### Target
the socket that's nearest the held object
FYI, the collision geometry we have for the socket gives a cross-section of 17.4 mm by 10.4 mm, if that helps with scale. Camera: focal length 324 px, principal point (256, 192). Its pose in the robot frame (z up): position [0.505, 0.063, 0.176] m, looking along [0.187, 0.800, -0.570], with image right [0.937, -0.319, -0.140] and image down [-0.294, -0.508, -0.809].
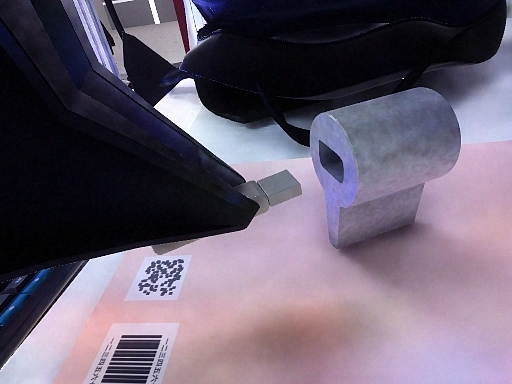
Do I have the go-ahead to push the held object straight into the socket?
No. Tilt the held object's rear end 5° toward the top of the picture and 2° to the near side, pivoting on its leading end. Twist it 2° clockwise, as seen from its rear end. Move the held object 0.3 cm toward the top of the picture and 0.3 cm to the near side. Then slide it straight in.
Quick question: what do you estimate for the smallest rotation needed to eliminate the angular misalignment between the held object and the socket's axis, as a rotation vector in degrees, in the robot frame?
[0, 5, -1]
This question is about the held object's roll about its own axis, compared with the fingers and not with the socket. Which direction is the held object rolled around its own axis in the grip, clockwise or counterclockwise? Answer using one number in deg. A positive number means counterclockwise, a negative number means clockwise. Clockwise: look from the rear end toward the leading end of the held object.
-1
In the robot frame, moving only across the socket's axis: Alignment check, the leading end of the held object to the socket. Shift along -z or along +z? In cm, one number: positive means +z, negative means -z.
+0.4
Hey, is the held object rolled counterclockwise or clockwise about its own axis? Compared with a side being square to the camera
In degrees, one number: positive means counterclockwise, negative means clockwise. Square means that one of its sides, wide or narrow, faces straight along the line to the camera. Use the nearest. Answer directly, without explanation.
-34
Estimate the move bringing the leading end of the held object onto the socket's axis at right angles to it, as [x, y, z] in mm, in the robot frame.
[0.0, -0.9, 4.1]
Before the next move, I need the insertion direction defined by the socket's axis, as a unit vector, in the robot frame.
[1.00, -0.02, 0.00]
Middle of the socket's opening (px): (330, 161)
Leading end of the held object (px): (294, 181)
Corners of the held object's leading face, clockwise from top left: (286, 168), (300, 183), (303, 194), (289, 179)
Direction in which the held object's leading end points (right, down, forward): [0.92, -0.37, 0.14]
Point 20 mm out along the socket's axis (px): (276, 177)
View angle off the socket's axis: 66°
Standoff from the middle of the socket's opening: 1.3 cm
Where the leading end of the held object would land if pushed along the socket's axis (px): (329, 170)
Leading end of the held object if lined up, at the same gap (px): (294, 172)
